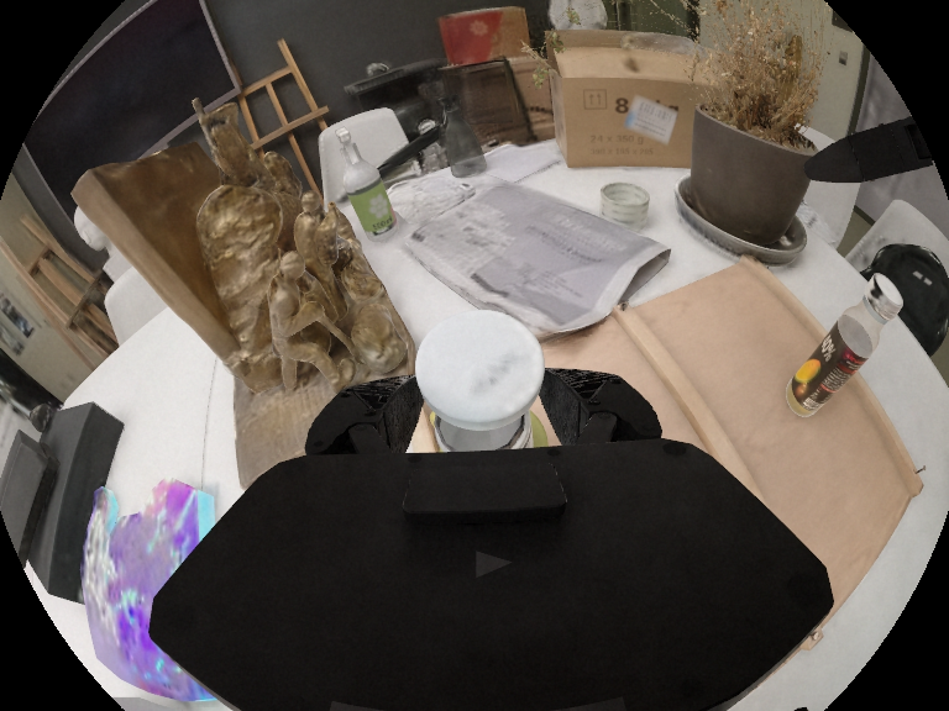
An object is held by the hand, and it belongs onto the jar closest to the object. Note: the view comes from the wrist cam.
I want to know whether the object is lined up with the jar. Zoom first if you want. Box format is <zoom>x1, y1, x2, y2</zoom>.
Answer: <zoom>390, 280, 610, 500</zoom>
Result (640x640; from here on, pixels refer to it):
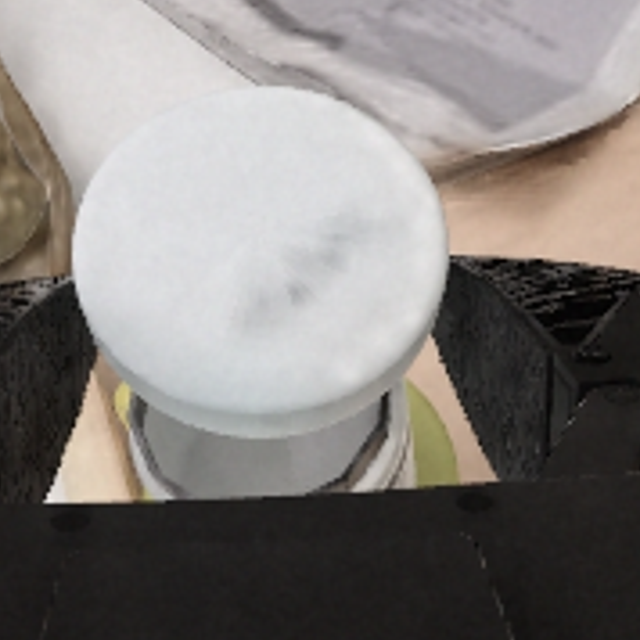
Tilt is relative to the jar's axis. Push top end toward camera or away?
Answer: away
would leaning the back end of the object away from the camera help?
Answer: yes
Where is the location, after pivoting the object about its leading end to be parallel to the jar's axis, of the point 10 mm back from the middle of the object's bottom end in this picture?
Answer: (250, 230)
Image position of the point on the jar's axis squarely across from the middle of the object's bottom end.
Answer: (213, 284)
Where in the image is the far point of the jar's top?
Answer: (219, 284)
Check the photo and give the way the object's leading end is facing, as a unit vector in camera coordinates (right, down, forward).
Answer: [0.04, 0.51, 0.86]
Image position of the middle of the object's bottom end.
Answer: (261, 265)
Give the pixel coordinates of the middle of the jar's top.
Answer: (256, 389)
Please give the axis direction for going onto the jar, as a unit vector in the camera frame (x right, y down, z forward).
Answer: [0.19, 0.58, 0.79]
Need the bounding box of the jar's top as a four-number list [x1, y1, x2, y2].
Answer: [128, 277, 389, 515]
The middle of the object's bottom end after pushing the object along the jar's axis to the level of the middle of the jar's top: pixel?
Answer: (296, 373)
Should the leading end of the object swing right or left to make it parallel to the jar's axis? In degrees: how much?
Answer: right, 7°
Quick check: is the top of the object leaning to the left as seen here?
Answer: No.
